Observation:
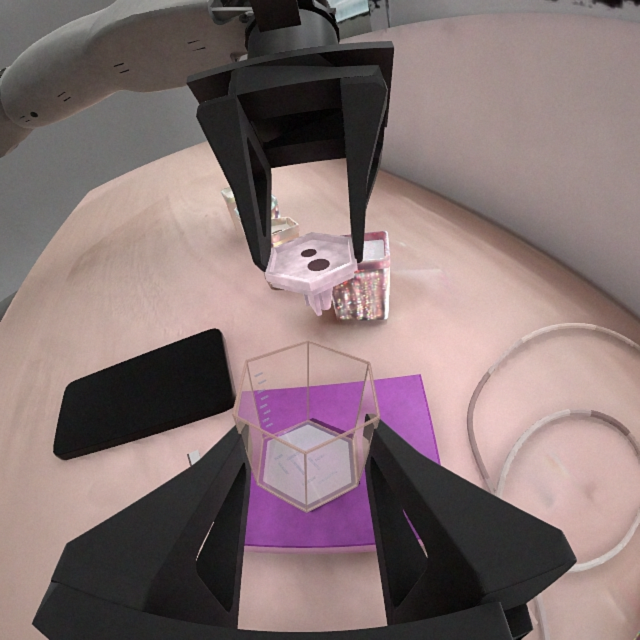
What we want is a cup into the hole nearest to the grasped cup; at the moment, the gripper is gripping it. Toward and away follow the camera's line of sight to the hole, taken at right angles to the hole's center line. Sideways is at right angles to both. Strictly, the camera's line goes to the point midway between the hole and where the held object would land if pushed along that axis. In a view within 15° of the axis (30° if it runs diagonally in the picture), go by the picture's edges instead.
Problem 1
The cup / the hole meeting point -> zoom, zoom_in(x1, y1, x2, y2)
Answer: zoom_in(210, 350, 470, 610)
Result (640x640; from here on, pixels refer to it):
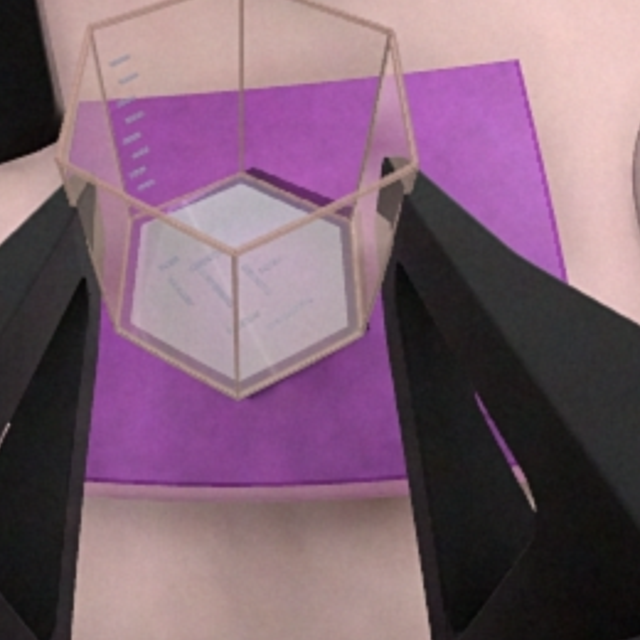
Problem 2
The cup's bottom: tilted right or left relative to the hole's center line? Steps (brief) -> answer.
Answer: Bottom at [240, 278]
30 mm back along its center line: [239, 161]
If it were straight, that would be at [197, 192]
The difference has a component of 50.9 px right
At about 7.54 px/mm, that's 50.9 / 7.54 = 6.8 mm
Its back end leans asin(6.8 / 30) = 13° that way, so its bottom points left
=> Left
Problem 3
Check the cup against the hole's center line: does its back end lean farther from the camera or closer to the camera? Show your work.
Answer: Bottom at [240, 278]
30 mm back along its center line: [239, 161]
If it were straight, that would be at [197, 192]
The difference has a component of 14.4 px farther from the camera
At about 6.36 px/mm, that's 14.4 / 6.36 = 2.3 mm
Its back end leans asin(2.3 / 30) = 4° that way, so its bottom points closer to the camera
=> Farther
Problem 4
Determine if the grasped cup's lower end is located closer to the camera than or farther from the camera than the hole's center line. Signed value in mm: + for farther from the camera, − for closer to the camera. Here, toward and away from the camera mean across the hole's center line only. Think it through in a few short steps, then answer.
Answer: Bottom at [240, 278], hole at [251, 276]
Gap along the axis ≈ 11.9 mm
Pushed straight in, it lands at [253, 303]
Its miss has a component of 25.3 px closer to the camera
Scale that way ≈ 5.12 px/mm
Offset = 25.3 / 5.12 = 4.9 mm
=> -4.9
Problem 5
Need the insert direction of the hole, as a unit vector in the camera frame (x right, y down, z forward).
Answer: [0.15, 0.73, 0.67]
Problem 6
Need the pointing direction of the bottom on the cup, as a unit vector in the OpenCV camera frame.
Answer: [-0.02, 0.83, 0.55]
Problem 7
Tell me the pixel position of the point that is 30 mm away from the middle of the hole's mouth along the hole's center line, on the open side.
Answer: [216, 199]
